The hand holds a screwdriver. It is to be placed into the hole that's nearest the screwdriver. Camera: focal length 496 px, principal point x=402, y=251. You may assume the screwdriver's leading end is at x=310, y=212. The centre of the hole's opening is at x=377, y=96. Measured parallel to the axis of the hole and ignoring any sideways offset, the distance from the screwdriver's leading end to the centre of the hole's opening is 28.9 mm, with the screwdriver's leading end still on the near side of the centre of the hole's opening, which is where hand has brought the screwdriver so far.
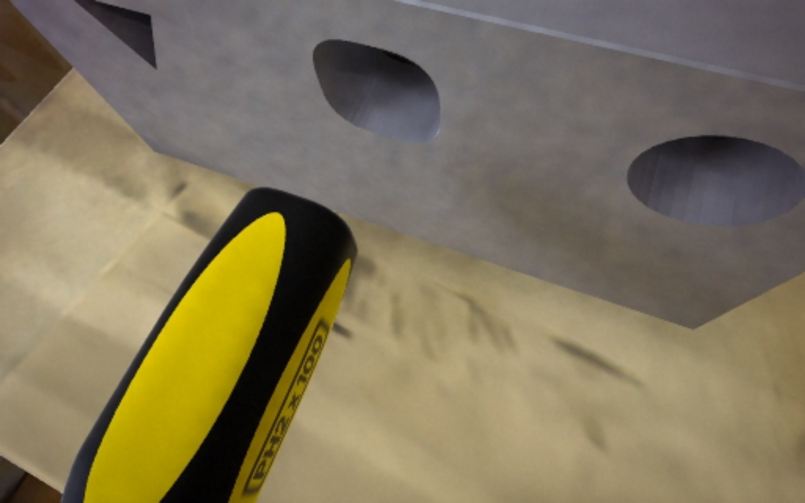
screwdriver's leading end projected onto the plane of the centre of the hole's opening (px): x=368, y=100
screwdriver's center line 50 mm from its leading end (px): x=178, y=467
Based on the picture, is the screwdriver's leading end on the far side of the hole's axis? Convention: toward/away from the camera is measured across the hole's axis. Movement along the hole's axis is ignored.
yes
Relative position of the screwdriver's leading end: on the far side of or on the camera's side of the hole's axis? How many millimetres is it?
far side, 3.2 mm
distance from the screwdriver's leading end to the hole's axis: 3.5 mm
